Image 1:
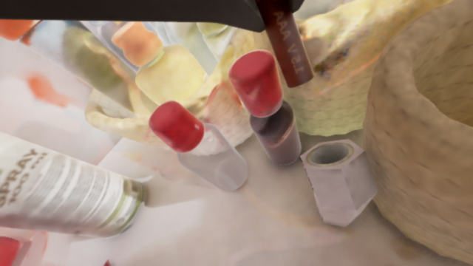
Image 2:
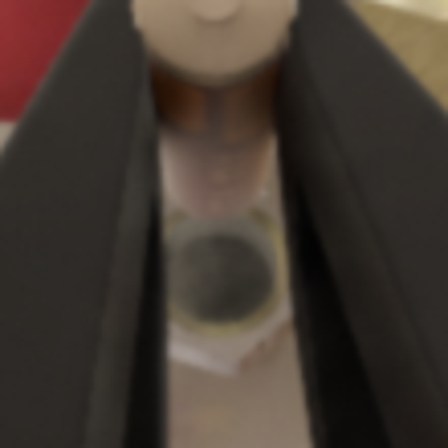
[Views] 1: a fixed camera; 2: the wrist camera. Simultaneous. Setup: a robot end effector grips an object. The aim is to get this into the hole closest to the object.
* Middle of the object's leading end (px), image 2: (215, 172)
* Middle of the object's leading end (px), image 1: (301, 82)
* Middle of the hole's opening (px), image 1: (328, 153)
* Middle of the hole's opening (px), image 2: (218, 266)
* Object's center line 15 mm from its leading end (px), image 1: (286, 44)
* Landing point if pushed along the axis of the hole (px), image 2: (216, 241)
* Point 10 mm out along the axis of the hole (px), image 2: (218, 249)
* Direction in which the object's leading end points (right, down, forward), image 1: [0.45, 0.85, 0.27]

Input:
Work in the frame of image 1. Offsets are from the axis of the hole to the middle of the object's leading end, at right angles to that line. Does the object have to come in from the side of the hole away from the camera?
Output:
Yes

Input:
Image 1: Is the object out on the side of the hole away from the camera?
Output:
Yes

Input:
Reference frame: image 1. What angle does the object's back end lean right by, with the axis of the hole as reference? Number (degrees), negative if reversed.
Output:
0
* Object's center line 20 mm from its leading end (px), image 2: (215, 113)
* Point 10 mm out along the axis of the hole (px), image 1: (320, 132)
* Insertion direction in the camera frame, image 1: [0.43, 0.87, 0.23]

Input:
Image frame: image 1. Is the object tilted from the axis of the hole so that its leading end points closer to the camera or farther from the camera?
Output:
Farther
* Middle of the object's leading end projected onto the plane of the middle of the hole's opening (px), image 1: (326, 150)

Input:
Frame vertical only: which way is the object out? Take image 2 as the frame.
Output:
Toward the top

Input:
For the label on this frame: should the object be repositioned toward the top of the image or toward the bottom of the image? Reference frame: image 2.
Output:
Bottom
